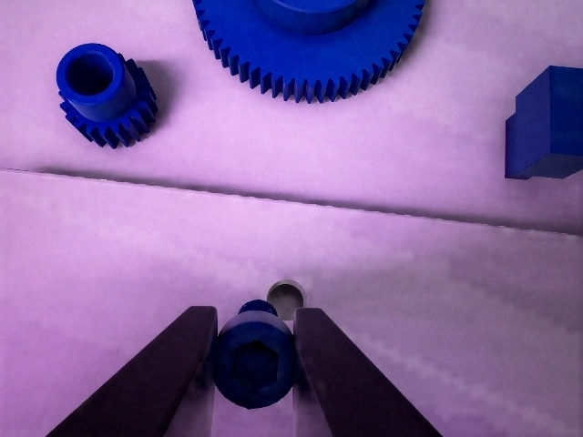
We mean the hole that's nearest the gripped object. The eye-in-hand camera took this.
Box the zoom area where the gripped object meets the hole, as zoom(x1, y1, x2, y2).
zoom(200, 250, 340, 390)
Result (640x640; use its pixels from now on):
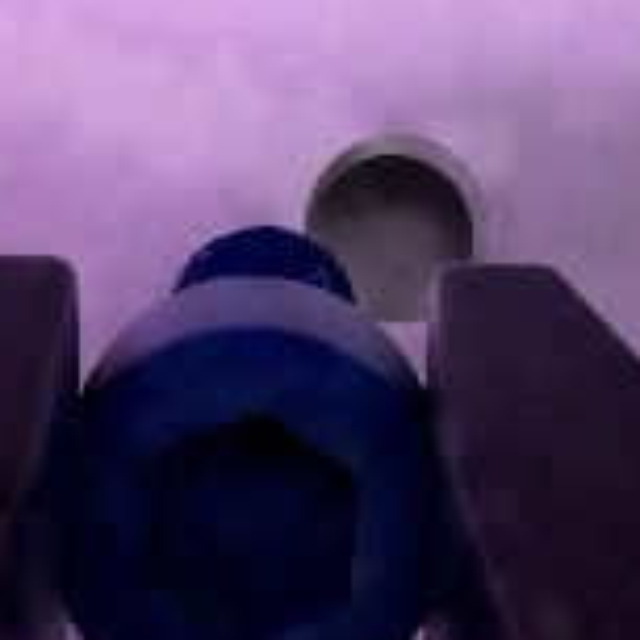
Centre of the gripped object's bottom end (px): (262, 318)
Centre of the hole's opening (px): (398, 227)
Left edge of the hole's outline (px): (306, 227)
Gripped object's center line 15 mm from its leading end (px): (253, 410)
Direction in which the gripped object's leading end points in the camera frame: [-0.04, -0.03, 1.00]
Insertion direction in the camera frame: [-0.04, 0.19, 0.98]
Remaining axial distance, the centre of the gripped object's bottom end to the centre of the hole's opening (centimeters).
Can't tell exactly from nearly end-on: roughly 0.3 to 1.5 cm. A side view would settle it.
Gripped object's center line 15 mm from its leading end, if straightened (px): (250, 318)
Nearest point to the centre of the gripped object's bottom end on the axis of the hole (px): (406, 217)
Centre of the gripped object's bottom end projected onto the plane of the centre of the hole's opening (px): (270, 318)
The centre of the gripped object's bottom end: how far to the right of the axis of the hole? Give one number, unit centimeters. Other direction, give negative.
-0.6
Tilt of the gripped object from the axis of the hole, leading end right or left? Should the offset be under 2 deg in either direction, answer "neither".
neither
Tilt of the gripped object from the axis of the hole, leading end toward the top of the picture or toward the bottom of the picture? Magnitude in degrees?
13 deg up
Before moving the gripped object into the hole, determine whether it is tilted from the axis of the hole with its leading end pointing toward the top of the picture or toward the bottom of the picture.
Up
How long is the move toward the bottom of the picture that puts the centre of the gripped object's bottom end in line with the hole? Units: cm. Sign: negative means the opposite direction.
-0.4
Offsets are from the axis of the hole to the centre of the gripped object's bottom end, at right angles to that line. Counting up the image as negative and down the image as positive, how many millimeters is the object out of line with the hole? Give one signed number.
+4 mm
